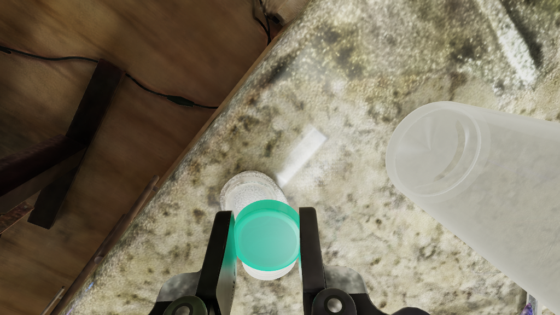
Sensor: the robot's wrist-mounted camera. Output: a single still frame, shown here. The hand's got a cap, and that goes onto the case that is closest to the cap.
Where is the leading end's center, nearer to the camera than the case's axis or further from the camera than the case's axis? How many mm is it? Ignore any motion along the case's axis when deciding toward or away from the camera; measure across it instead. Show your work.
Leading end at (268, 231), case at (251, 205)
Gap along the axis ≈ 22.4 mm
Pushed straight on, it lands at (263, 206)
Its miss has a component of 2.9 px further from the camera
Scale that way ≈ 1.71 px/mm
Offset = 2.9 / 1.71 = 1.7 mm
Final answer: 1.7 mm further
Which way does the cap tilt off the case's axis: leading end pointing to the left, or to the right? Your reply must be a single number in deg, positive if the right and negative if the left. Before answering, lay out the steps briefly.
Leading end at (268, 231)
10 mm back along its center line: (267, 244)
If it were straight, that would be at (271, 245)
The difference has a component of 3.7 px to the left
At about 2.44 px/mm, that's 3.7 / 2.44 = 1.5 mm
Its rear end leans asin(1.5 / 10) = 9° that way, so its leading end points to the right
Final answer: 9
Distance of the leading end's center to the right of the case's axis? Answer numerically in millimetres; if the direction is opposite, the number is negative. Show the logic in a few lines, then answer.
Leading end at (268, 231), case at (251, 205)
Gap along the axis ≈ 22.4 mm
Pushed straight on, it lands at (263, 206)
Its miss has a component of 12.7 px to the right
Scale that way ≈ 1.95 px/mm
Offset = 12.7 / 1.95 = 6.5 mm
Final answer: 6.5
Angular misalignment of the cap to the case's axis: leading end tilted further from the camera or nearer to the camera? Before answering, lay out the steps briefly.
Leading end at (268, 231)
10 mm back along its center line: (267, 244)
If it were straight, that would be at (271, 245)
The difference has a component of 1.1 px nearer to the camera
At about 2.03 px/mm, that's 1.1 / 2.03 = 0.5 mm
Its rear end leans asin(0.5 / 10) = 3° that way, so its leading end points further from the camera
Final answer: further
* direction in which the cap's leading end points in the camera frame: [0.01, -0.30, 0.96]
